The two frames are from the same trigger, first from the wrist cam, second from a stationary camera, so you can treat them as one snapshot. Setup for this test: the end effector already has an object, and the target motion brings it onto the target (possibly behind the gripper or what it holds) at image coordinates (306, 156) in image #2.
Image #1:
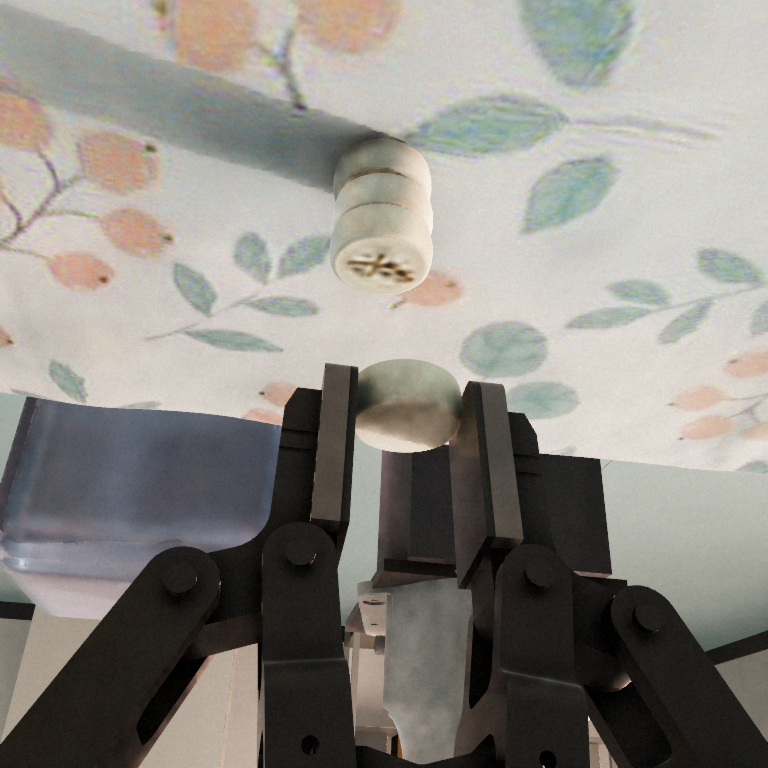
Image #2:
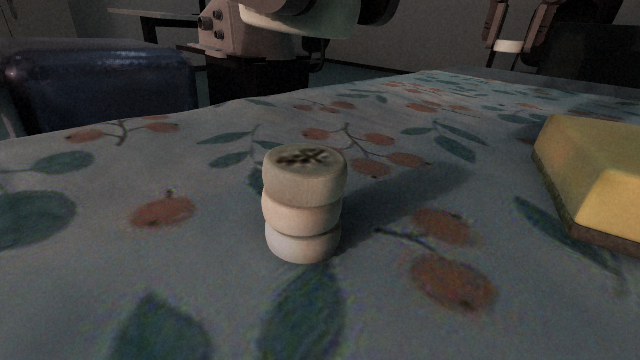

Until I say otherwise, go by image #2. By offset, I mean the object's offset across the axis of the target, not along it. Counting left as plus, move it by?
-3.6 mm

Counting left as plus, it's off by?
3.6 mm

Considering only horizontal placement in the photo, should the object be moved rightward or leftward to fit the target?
It should be moved rightward.

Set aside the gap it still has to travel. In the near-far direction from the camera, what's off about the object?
It's too near the camera.

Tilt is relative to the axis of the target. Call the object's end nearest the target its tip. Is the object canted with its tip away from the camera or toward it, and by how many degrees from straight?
Tip away from the camera, 3°

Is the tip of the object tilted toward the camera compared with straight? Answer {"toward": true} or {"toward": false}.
{"toward": false}

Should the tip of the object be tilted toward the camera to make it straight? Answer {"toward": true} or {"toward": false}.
{"toward": true}

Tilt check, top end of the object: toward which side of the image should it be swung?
Left

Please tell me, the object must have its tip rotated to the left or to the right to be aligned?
To the right.

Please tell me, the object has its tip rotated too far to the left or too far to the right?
Too far to the left.
